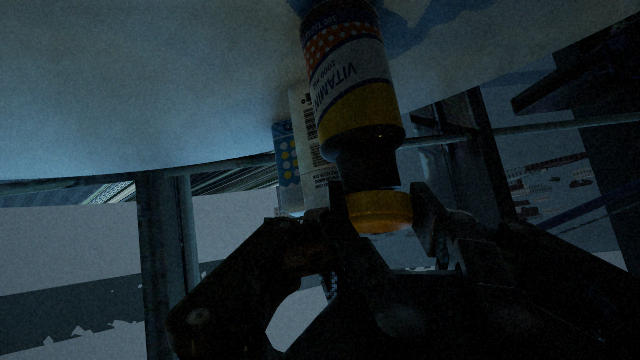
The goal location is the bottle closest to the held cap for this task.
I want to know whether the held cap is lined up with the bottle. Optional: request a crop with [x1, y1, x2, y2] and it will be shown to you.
[320, 150, 450, 280]
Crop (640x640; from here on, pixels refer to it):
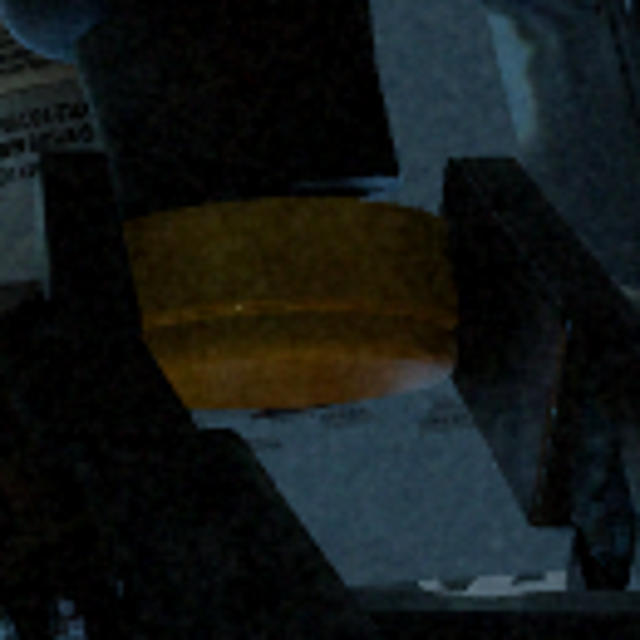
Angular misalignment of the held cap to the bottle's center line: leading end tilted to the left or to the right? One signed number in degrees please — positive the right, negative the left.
6
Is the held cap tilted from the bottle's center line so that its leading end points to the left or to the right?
right
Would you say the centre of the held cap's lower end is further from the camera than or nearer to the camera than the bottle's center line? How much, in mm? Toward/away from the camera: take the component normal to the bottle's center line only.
Can't tell exactly from this view: probably between 12.0 mm nearer and 6.0 mm further. A closer look or another angle would help.
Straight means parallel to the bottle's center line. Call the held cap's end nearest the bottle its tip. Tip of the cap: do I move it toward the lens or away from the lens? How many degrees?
Toward the lens, 7°
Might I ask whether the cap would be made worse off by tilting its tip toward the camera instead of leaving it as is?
No
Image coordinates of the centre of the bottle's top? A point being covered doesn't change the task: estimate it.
(257, 212)
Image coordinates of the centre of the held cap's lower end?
(260, 246)
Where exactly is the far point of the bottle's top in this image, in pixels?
(260, 228)
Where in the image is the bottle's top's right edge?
(404, 185)
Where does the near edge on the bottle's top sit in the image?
(253, 193)
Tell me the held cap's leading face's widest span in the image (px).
373 px
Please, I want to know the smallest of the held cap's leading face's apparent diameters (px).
85 px
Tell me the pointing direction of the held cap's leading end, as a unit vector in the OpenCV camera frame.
[-0.03, -0.96, 0.29]
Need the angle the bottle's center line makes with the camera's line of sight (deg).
83°
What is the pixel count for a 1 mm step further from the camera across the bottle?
1.1
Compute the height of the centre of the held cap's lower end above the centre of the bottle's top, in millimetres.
3.7 mm
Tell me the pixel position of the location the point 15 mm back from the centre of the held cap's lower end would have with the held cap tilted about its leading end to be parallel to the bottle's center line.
(287, 383)
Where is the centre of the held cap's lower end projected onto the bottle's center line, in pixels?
(264, 245)
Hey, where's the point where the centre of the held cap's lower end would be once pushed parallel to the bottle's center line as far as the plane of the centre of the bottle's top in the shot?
(254, 213)
